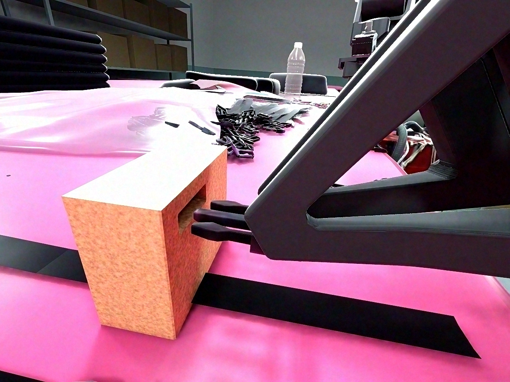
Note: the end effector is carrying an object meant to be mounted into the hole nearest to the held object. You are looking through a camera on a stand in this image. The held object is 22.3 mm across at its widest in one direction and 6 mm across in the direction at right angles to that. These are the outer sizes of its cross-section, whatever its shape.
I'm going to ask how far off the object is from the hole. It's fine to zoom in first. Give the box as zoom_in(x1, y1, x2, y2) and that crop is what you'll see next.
zoom_in(130, 160, 270, 300)
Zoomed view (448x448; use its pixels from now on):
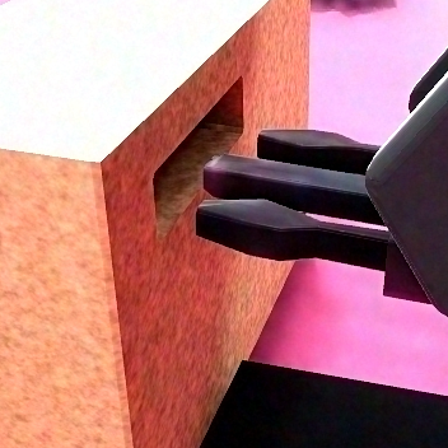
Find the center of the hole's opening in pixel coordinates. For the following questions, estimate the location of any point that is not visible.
[204, 150]
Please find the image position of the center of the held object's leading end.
[208, 173]
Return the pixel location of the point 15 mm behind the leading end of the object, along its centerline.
[353, 197]
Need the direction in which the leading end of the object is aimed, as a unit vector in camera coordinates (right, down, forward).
[-0.98, -0.15, 0.12]
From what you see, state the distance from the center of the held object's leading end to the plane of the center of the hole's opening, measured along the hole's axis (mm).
2.9 mm
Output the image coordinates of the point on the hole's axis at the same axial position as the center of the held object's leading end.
[230, 154]
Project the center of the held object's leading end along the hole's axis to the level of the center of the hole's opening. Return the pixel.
[181, 169]
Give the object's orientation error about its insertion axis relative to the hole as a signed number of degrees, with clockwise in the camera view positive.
3°
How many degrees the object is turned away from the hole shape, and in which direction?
3° clockwise
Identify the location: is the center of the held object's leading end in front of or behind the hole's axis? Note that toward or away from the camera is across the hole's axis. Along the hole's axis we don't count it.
In front
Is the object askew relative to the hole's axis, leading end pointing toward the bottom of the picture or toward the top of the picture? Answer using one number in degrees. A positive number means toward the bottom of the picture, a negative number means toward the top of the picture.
-1
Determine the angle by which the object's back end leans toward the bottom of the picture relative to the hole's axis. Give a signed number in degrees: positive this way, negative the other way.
1
